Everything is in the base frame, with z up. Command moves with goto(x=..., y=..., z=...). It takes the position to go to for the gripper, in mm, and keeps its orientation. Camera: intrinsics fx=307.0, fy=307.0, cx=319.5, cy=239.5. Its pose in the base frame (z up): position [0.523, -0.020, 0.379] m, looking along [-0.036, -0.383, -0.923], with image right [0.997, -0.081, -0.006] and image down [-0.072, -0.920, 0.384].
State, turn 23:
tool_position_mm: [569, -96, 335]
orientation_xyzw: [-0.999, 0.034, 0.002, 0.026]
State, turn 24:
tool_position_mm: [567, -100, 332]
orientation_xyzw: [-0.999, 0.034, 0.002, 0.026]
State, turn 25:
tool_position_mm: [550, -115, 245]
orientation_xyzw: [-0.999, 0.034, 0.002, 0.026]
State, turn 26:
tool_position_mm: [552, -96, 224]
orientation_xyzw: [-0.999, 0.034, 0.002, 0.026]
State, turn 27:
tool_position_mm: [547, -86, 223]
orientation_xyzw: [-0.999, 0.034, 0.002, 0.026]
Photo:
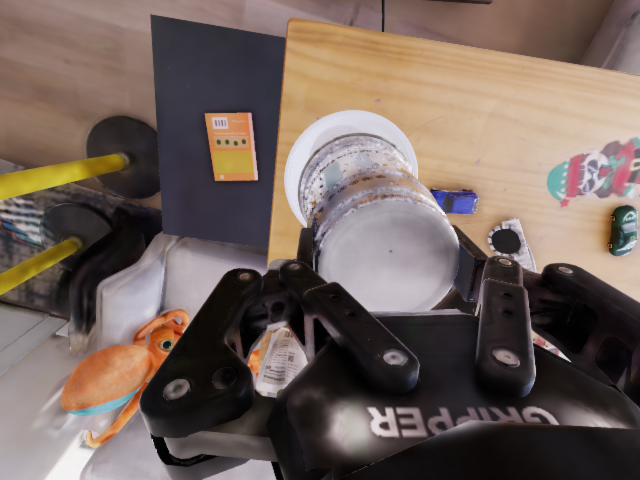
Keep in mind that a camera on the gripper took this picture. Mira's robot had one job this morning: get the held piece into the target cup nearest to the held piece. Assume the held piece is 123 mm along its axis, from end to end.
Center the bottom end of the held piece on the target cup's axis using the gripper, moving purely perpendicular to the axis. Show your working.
Now at [547, -86, 223]
Move by [-2, 5, 0]
x: 547 - 2 = 545
y: -86 + 5 = -81
z: 223 + 0 = 223
Final answer: goto(x=545, y=-81, z=223)
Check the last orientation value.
[-0.999, 0.034, 0.002, 0.026]
